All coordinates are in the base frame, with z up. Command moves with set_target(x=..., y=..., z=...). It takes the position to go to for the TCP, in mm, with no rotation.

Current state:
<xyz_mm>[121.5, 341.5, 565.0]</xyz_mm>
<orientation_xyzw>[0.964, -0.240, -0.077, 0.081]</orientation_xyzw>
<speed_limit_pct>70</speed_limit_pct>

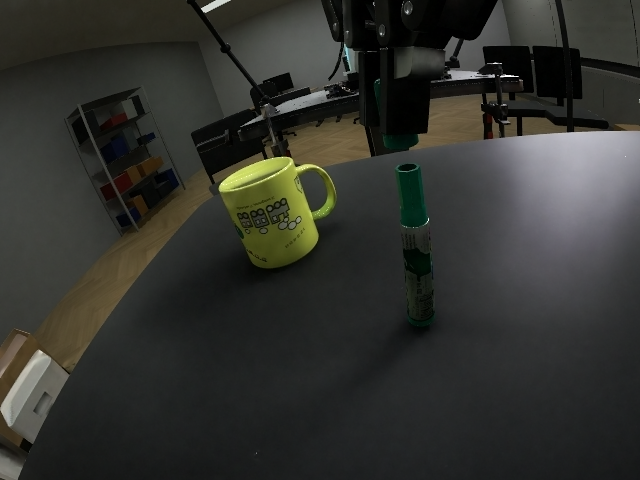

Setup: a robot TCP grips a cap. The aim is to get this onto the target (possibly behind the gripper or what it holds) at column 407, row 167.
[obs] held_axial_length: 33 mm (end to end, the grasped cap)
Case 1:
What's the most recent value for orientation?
[0.964, -0.240, -0.077, 0.081]
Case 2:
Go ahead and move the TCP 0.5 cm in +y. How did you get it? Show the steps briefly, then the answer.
Now at [121.5, 341.5, 565.0]
Move by [0.0, 5.0, 0.0]
x: 121.5 + 0.0 = 121.5
y: 341.5 + 5.0 = 346.5
z: 565.0 + 0.0 = 565.0
Answer: set_target(x=121.5, y=346.5, z=565.0)
